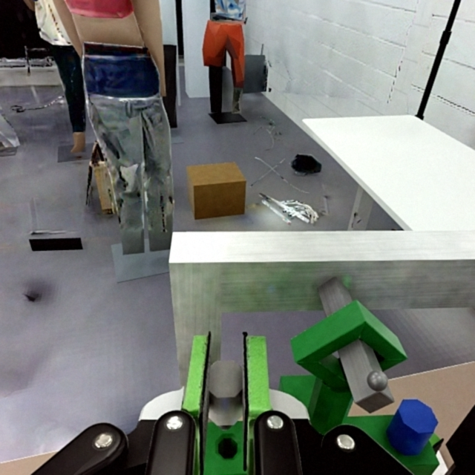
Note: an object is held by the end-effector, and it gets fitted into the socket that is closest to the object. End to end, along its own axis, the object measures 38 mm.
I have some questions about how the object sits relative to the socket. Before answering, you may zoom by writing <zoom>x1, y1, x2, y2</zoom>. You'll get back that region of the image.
<zoom>160, 355, 280, 475</zoom>
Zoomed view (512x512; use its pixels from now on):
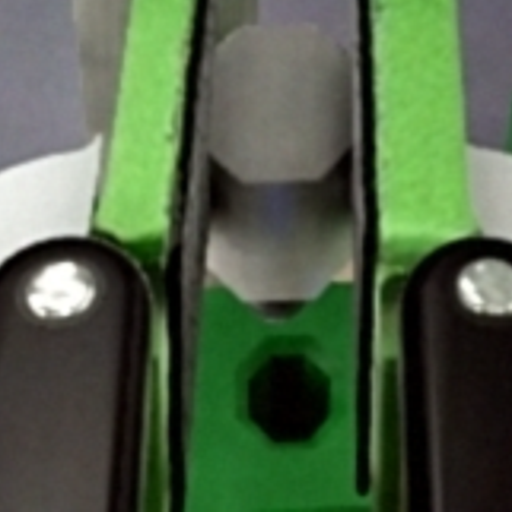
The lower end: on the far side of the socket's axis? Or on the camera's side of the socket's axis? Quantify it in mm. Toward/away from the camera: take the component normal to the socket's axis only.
far side, 1.5 mm
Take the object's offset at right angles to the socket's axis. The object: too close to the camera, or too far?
Too far
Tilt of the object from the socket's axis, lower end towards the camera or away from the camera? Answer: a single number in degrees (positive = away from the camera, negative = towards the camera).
1.7
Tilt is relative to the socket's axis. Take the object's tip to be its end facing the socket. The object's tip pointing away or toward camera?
away
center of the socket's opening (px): [290, 390]
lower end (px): [276, 305]
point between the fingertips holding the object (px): [280, 27]
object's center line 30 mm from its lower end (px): [277, 147]
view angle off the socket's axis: 25.1°
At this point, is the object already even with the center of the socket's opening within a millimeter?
no
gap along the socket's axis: 14.9 mm
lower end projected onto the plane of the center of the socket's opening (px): [274, 376]
